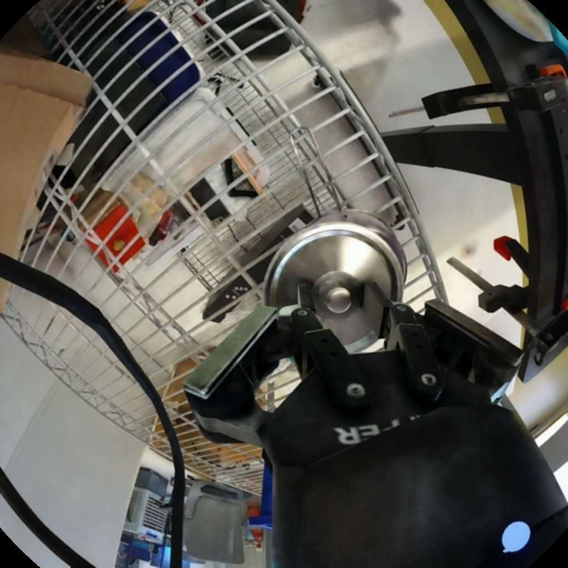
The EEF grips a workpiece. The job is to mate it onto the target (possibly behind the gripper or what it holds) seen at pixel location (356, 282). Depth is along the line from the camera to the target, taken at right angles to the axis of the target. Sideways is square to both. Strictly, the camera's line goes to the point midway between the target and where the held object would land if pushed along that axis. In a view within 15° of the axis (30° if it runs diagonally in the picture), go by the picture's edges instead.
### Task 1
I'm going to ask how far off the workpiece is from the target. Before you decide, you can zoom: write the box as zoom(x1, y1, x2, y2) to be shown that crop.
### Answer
zoom(180, 150, 440, 410)
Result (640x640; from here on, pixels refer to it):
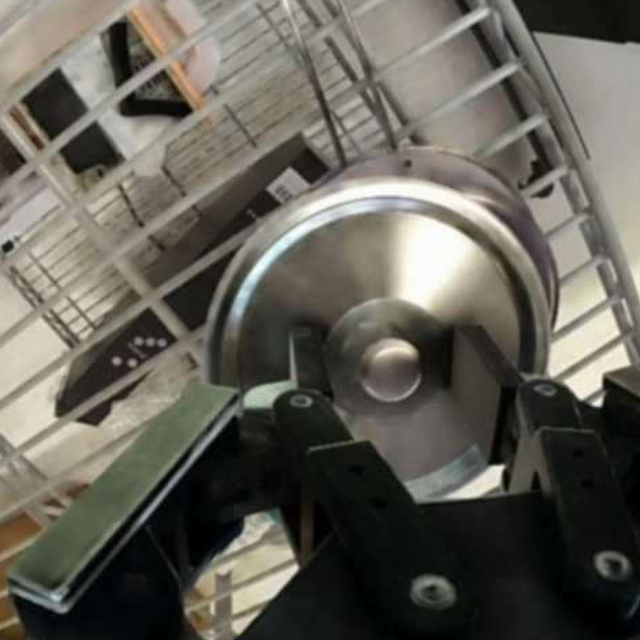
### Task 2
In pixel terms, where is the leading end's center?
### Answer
[383, 357]
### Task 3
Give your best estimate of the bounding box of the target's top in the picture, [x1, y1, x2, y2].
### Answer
[293, 190, 558, 437]
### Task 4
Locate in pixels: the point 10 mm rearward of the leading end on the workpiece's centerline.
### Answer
[390, 368]
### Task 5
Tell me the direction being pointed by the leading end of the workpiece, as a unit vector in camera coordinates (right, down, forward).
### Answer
[0.01, -0.27, 0.96]
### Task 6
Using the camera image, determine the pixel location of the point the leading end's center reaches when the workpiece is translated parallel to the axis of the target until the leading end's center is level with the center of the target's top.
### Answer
[374, 334]
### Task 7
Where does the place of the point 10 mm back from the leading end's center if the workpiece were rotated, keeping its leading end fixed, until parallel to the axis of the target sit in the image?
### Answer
[391, 376]
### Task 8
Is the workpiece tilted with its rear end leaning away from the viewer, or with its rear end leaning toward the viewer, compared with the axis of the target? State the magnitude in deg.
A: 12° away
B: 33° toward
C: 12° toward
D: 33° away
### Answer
C
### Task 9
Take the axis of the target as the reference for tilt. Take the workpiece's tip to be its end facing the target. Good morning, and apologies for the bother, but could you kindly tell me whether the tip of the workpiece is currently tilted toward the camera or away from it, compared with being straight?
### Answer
Away
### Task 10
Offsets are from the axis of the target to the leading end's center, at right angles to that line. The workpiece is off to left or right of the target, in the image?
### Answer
Left
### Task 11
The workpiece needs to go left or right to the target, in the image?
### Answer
Right
